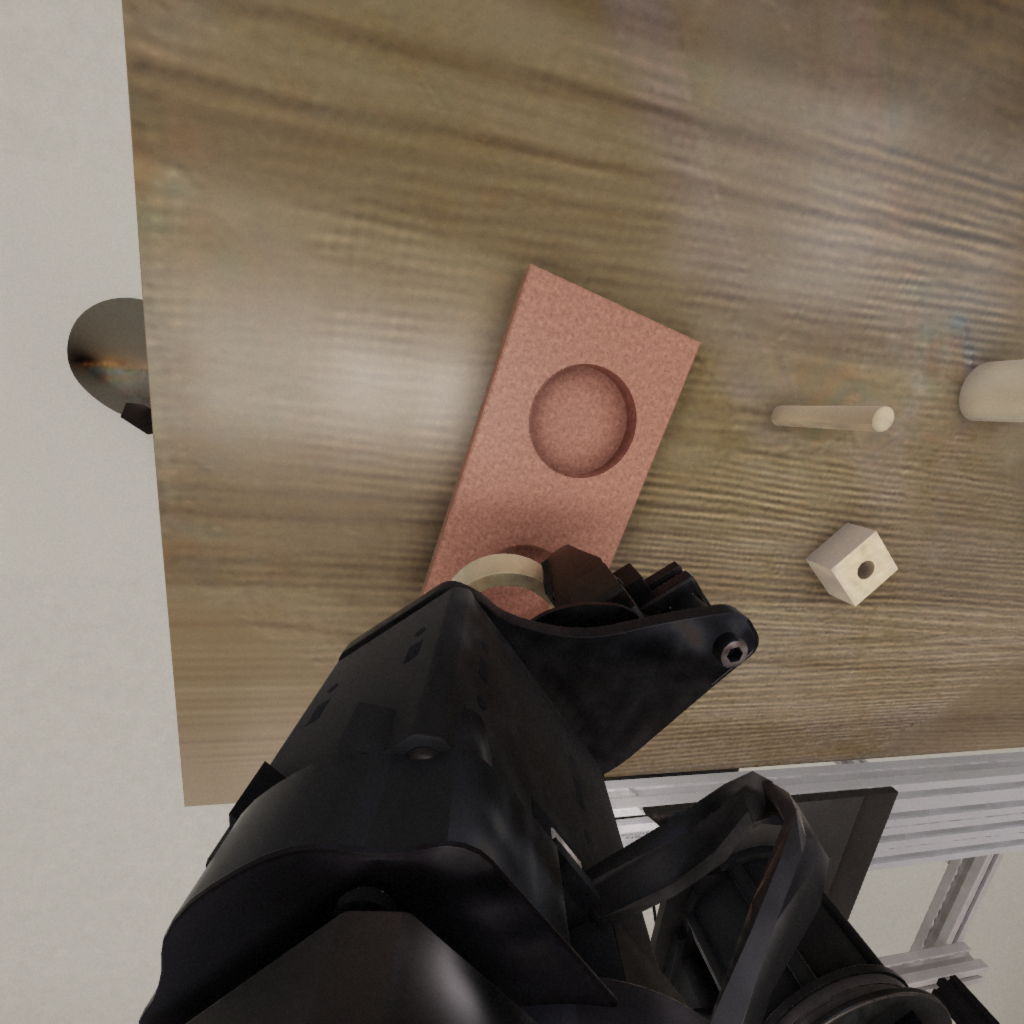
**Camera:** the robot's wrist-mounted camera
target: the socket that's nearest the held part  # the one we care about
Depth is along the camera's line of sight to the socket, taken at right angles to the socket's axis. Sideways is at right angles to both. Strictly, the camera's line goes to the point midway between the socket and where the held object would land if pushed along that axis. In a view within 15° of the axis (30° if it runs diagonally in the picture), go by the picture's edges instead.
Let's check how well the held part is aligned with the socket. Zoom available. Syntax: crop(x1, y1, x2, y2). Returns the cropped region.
crop(390, 480, 650, 740)
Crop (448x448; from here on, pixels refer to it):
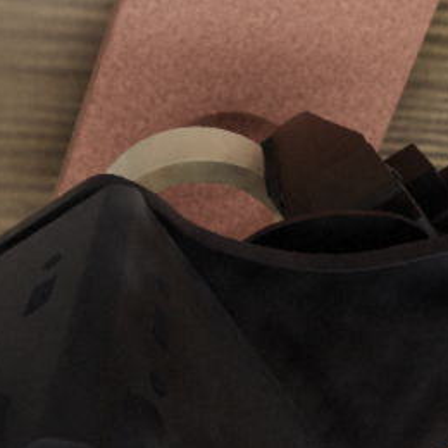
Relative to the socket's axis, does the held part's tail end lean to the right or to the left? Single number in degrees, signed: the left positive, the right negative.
6.7
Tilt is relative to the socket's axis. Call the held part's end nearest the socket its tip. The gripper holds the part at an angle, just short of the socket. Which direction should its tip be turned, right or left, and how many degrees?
Left, 6.7 degrees
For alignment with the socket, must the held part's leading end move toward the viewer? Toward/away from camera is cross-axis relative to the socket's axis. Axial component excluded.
No
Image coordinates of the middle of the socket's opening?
(225, 196)
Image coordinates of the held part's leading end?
(195, 219)
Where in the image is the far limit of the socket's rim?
(254, 269)
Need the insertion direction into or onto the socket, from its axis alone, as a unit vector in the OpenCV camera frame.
[-0.18, -0.25, 0.95]
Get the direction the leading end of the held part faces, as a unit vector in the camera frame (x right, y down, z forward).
[-0.07, -0.29, 0.95]
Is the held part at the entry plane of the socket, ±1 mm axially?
No
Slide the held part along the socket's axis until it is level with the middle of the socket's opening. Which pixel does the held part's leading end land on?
(173, 155)
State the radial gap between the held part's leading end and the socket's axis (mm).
18 mm
